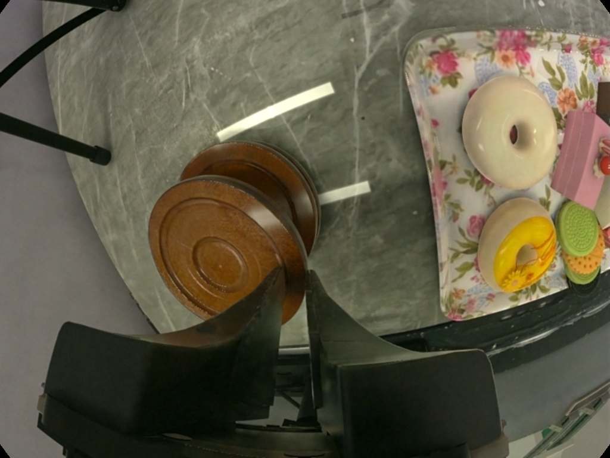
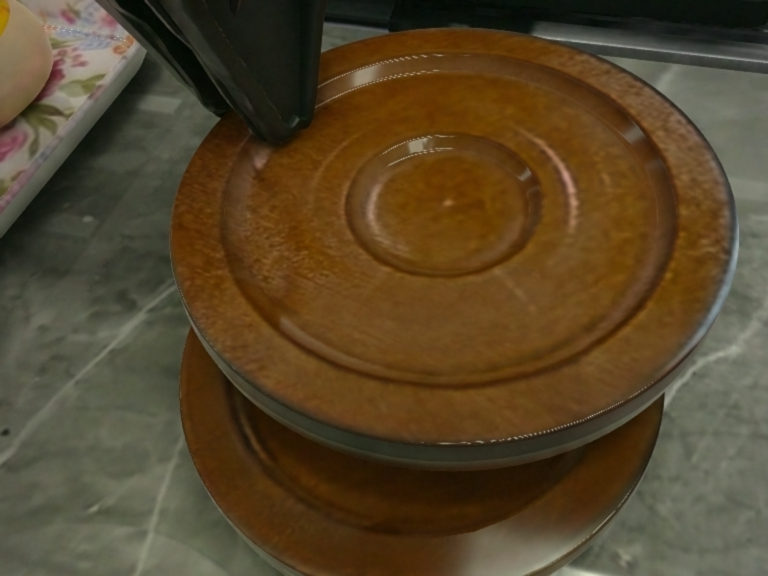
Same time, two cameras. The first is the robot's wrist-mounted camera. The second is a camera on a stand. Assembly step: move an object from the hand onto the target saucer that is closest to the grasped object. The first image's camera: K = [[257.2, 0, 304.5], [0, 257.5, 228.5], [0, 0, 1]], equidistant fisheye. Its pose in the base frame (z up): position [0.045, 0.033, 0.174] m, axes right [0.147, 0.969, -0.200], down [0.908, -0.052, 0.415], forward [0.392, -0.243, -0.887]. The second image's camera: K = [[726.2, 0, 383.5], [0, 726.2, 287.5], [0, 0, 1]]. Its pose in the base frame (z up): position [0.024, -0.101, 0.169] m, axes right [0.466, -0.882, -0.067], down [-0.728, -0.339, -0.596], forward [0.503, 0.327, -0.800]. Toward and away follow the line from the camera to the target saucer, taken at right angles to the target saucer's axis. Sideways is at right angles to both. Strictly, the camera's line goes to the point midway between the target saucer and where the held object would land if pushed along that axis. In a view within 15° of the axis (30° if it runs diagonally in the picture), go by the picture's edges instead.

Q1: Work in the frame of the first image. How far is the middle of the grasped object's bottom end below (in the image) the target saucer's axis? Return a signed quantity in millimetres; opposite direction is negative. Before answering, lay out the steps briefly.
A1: Leading end at (224, 259), target saucer at (237, 221)
Gap along the axis ≈ 27.7 mm
Pushed straight on, it lands at (241, 240)
Its miss has a component of 15.9 px toward the bottom of the picture
Scale that way ≈ 1.38 px/mm
Offset = 15.9 / 1.38 = 11.5 mm
=> +11.5
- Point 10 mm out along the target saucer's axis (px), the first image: (231, 227)
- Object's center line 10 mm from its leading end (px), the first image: (217, 267)
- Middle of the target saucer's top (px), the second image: (416, 347)
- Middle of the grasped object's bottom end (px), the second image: (444, 227)
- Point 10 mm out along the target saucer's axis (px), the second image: (414, 323)
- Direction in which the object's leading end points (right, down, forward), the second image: [0.07, 0.60, 0.80]
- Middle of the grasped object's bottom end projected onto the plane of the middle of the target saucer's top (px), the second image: (444, 301)
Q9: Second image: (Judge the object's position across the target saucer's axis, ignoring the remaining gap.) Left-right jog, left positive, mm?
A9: 7.2 mm
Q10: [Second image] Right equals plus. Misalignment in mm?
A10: 7.2 mm
